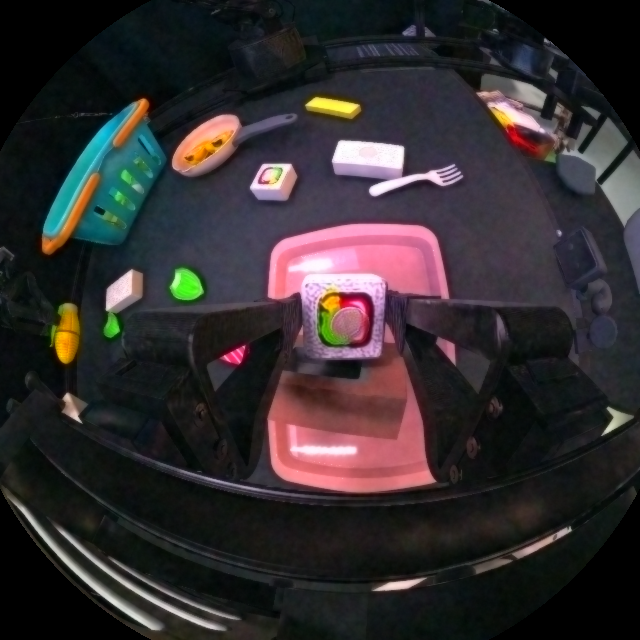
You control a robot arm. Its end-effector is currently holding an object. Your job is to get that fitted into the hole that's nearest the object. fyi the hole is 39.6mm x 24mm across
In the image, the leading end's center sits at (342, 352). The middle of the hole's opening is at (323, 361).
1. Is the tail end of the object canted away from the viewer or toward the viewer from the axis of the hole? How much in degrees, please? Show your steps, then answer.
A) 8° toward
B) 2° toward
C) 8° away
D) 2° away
Leading end at (342, 352)
30 mm back along its center line: (343, 292)
If it were straight, that would be at (342, 295)
The difference has a component of 3.0 px away from the viewer
At about 0.68 px/mm, that's 3.0 / 0.68 = 4.4 mm
Its tail end leans asin(4.4 / 30) = 8° that way, so its leading end points toward the viewer
So: C
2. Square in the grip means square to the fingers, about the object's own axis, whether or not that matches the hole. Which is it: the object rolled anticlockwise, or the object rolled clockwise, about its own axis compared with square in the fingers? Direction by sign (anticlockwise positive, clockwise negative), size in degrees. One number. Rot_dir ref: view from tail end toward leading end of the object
6
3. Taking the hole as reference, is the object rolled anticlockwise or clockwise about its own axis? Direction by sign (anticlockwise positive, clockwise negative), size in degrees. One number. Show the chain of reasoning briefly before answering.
Across its leading end, its midline runs from (306, 352) to (377, 351)
Matched to the hole, that would run from (307, 349) to (378, 355)
So it's rolled about 15° anticlockwise
So: 15
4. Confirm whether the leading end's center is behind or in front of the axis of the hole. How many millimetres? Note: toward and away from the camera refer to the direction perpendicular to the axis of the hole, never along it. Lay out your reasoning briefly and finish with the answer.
Leading end at (342, 352), hole at (323, 361)
Gap along the axis ≈ 6.0 mm
Pushed straight in, it lands at (342, 362)
Its miss has a component of 0.5 px toward the viewer
Scale that way ≈ 1.07 px/mm
Offset = 0.5 / 1.07 = 0.5 mm
So: In front, 0.5 mm
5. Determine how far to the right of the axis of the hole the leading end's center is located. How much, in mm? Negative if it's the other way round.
9.6
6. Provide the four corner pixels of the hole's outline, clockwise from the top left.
(294, 346), (363, 353), (358, 380), (279, 369)
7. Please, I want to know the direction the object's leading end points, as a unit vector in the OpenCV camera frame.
[0.01, 0.96, 0.27]
